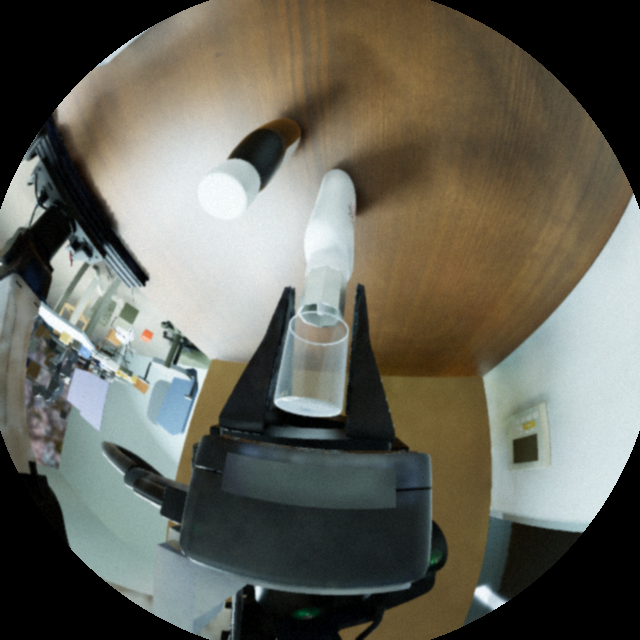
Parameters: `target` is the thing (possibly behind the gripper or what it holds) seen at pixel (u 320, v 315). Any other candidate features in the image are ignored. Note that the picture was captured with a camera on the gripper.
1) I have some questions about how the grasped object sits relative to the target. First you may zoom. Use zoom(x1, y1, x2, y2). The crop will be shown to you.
zoom(220, 260, 430, 470)
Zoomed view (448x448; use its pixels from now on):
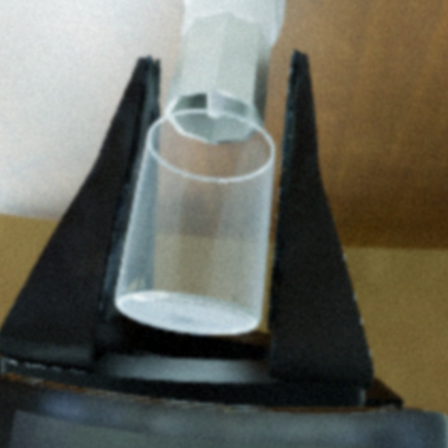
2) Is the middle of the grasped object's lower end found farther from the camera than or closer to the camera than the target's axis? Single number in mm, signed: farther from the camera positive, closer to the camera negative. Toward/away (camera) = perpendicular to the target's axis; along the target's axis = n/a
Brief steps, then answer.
Leading end at [210, 147], target at [213, 118]
Gap along the axis ≈ 10.0 mm
Pushed straight on, it lands at [216, 113]
Its miss has a component of 5.0 px closer to the camera
Scale that way ≈ 2.2 px/mm
Offset = 5.0 / 2.2 = 2.3 mm
Answer: -2.3
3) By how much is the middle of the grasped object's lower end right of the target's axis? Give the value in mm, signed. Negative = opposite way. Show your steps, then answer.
Leading end at [210, 147], target at [213, 118]
Gap along the axis ≈ 10.0 mm
Pushed straight on, it lands at [216, 113]
Its miss has a component of 1.8 px right
Scale that way ≈ 3.95 px/mm
Offset = 1.8 / 3.95 = 0.5 mm
Answer: 0.5
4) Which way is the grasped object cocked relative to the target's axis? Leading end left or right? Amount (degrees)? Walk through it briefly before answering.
Leading end at [210, 147]
30 mm back along its center line: [194, 265]
If it were straight, that would be at [192, 267]
The difference has a component of 1.8 px right
At about 4.71 px/mm, that's 1.8 / 4.71 = 0.4 mm
Its back end leans asin(0.4 / 30) = 1° that way, so its leading end points left
Answer: 1 deg left
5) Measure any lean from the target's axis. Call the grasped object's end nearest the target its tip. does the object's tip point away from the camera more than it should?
yes
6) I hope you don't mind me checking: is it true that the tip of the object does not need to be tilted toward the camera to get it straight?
No
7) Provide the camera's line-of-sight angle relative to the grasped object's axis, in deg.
57
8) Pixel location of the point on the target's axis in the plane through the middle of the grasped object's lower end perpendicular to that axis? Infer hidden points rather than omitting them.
[208, 152]
